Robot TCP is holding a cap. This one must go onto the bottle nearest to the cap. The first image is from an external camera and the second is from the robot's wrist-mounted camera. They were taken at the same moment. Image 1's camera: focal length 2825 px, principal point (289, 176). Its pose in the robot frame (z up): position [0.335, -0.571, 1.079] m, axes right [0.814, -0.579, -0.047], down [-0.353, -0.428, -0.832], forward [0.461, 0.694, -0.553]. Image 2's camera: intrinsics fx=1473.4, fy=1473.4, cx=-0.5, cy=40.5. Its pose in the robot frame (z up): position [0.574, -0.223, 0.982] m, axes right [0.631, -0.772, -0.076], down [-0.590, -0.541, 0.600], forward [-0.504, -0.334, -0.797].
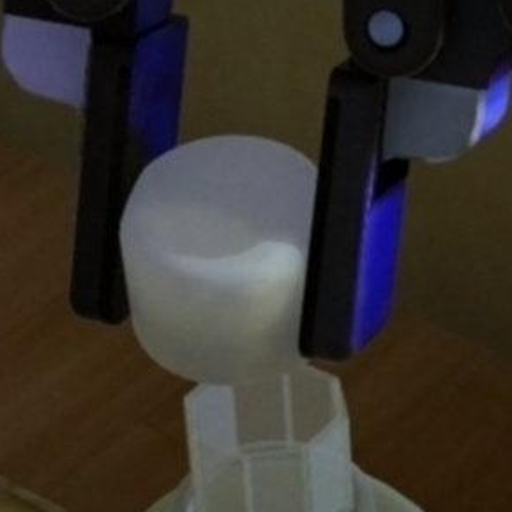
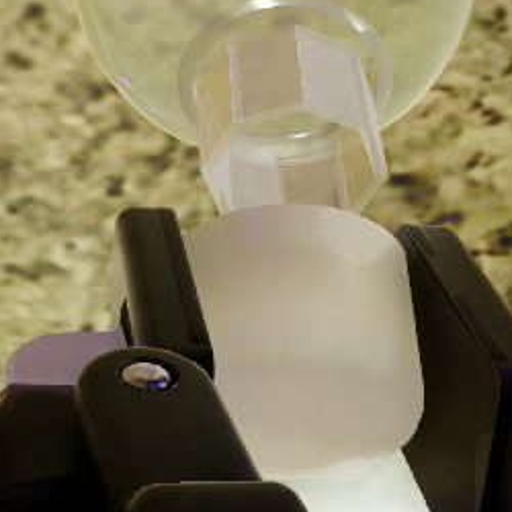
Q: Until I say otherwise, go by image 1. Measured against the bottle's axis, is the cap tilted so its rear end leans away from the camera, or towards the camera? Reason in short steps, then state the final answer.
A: Leading end at (238, 305)
10 mm back along its center line: (231, 252)
If it were straight, that would be at (233, 242)
The difference has a component of 8.6 px towards the camera
At about 4.47 px/mm, that's 8.6 / 4.47 = 1.9 mm
Its rear end leans asin(1.9 / 10) = 11° that way, so its leading end points away from the camera
So: Towards

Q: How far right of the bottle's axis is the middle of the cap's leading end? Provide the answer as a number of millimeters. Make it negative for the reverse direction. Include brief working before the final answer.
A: Leading end at (238, 305), bottle at (265, 407)
Gap along the axis ≈ 16.7 mm
Pushed straight on, it lands at (245, 406)
Its miss has a component of 20.1 px left
Scale that way ≈ 7.49 px/mm
Offset = 20.1 / 7.49 = 2.7 mm
So: -2.7

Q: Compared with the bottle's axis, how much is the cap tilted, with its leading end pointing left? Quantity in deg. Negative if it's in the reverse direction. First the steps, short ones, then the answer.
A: Leading end at (238, 305)
10 mm back along its center line: (231, 252)
If it were straight, that would be at (233, 242)
The difference has a component of 3.5 px left
At about 7.81 px/mm, that's 3.5 / 7.81 = 0.4 mm
Its rear end leans asin(0.4 / 10) = 2° that way, so its leading end points right
So: -2

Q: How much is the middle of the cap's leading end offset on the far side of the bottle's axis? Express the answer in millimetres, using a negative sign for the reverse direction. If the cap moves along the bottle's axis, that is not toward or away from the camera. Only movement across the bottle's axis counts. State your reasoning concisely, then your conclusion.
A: Image 1: leading end at (238, 305), bottle at (265, 407)
Image 2: leading end at (282, 273), bottle at (294, 173)
Let g be the gap along the axis, d the offset away from image 1's camera, and s the offset to the right in image 1
s ≈ -2.7 mm
In image 1 it looks 13.4 mm out along the axis: 0.79 g + 0.62 d = 13.4
In image 2 it looks 11.1 mm out along the axis: 0.67 g - 0.74 d - 0.08 s = 11.1
Solving: g = 16.7 mm, d = 0.4 mm
So: 0.4

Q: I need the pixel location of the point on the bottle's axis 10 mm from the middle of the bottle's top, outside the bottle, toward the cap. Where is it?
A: (261, 347)

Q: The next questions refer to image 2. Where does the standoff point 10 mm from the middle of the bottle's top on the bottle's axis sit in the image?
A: (301, 230)

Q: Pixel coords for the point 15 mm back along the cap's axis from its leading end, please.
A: (292, 392)

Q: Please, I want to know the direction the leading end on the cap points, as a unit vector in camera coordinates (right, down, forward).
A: [0.06, -0.75, 0.66]

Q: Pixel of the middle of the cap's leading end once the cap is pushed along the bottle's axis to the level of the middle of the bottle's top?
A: (271, 175)
